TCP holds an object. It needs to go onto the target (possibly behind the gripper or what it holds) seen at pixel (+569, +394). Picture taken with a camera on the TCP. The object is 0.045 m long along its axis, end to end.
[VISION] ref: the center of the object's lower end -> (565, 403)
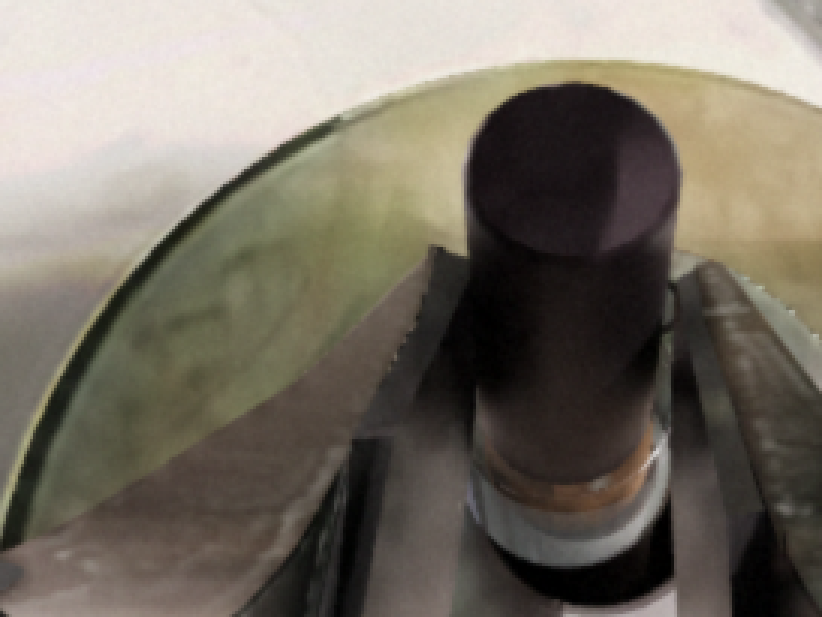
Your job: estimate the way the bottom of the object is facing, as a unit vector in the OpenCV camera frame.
[-0.06, 0.63, 0.77]

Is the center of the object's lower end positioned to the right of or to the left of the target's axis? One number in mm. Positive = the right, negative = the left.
-0.3

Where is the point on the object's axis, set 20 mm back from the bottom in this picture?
(568, 312)

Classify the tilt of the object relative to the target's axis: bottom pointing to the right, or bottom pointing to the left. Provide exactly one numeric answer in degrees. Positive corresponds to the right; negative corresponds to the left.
-0.3

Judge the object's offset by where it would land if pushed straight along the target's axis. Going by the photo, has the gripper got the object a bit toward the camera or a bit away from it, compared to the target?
A bit toward the camera, 2.2 mm.

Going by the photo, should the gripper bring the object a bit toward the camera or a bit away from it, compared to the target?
A bit away from the camera, 2.2 mm.

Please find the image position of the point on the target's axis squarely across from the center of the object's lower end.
(569, 384)

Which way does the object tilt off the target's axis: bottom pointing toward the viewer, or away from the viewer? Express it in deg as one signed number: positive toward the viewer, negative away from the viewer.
-1.3

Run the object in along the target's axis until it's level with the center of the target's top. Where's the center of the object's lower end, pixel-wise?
(565, 413)
